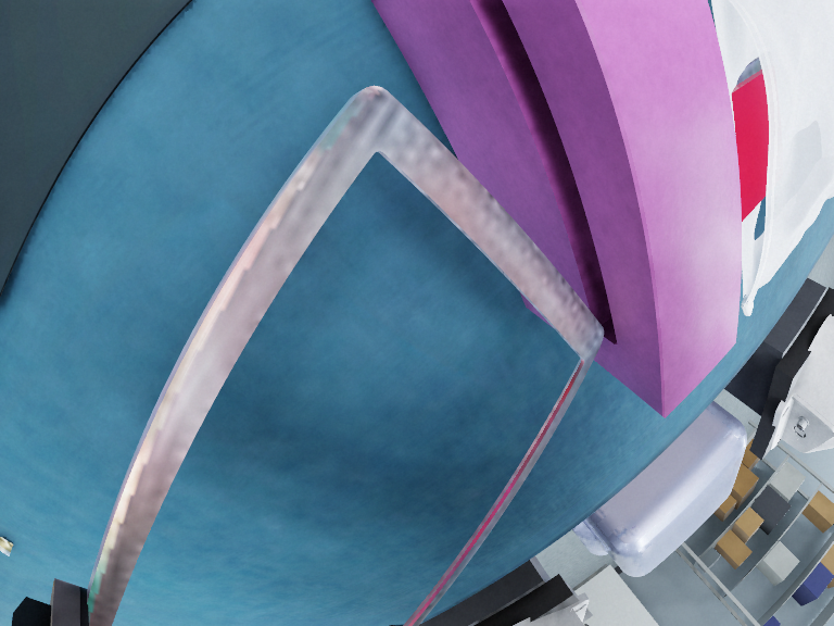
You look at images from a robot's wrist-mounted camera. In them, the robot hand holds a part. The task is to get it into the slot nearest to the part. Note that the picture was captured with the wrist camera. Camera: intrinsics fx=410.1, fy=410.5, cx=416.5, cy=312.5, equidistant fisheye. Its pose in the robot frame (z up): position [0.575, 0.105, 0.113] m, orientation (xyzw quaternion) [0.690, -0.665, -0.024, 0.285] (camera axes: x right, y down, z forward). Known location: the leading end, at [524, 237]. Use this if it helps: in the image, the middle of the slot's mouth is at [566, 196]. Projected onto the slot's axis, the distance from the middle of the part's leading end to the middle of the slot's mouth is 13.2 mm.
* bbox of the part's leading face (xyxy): [364, 78, 608, 331]
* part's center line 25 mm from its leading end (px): [460, 351]
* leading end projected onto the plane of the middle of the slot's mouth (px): [573, 203]
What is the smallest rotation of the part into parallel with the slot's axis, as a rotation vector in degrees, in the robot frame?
[-13, -9, -18]
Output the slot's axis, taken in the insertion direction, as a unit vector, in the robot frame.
[0.59, -0.80, 0.00]
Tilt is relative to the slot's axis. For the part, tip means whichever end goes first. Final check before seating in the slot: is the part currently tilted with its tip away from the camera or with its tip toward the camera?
It is tilted with its tip 4° away from the camera.
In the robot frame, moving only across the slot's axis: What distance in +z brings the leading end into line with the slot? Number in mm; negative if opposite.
-1.4
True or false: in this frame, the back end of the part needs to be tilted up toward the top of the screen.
True
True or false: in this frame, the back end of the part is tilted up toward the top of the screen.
False
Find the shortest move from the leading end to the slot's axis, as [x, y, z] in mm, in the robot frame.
[1.1, 0.8, -1.4]
